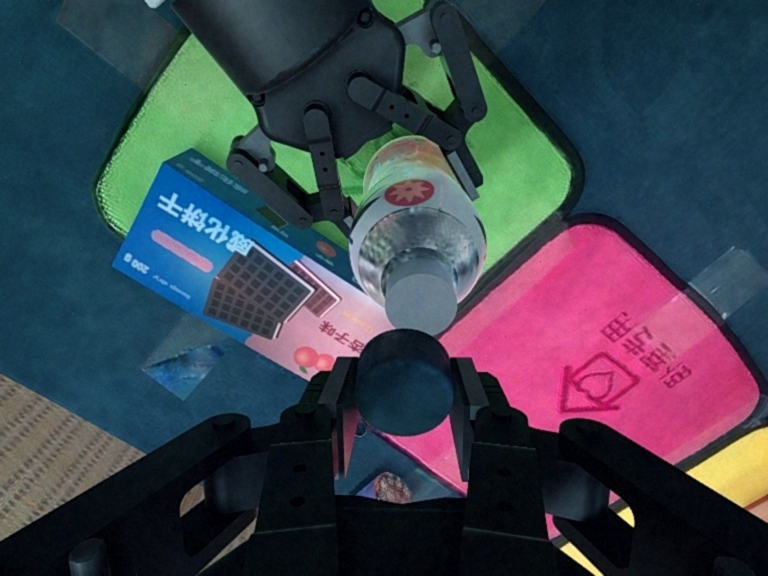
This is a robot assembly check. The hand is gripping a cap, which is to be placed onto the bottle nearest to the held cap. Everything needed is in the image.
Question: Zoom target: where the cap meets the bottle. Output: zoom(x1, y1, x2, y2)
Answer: zoom(280, 220, 510, 450)
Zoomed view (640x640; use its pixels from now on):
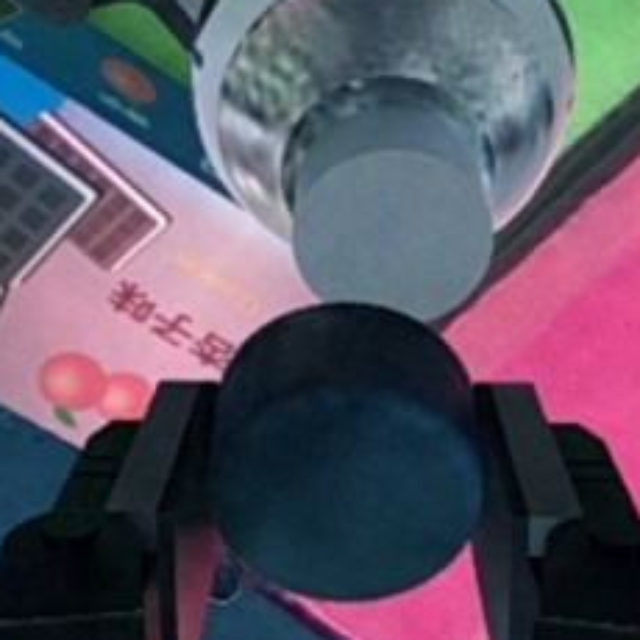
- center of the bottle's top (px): (392, 241)
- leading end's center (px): (345, 410)
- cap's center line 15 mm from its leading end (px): (344, 489)
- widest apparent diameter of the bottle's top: 201 px
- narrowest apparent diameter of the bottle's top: 177 px
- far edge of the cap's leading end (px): (350, 513)
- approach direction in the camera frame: [0.04, -0.43, 0.90]
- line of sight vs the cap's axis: 36°
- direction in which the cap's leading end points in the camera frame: [0.05, -0.44, 0.90]
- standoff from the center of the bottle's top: 22 mm
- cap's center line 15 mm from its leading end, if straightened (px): (345, 489)
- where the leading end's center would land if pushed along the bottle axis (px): (345, 315)
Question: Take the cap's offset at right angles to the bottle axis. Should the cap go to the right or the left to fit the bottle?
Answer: It should go to the right.
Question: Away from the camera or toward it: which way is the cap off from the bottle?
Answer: away
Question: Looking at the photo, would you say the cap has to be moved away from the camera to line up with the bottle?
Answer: No
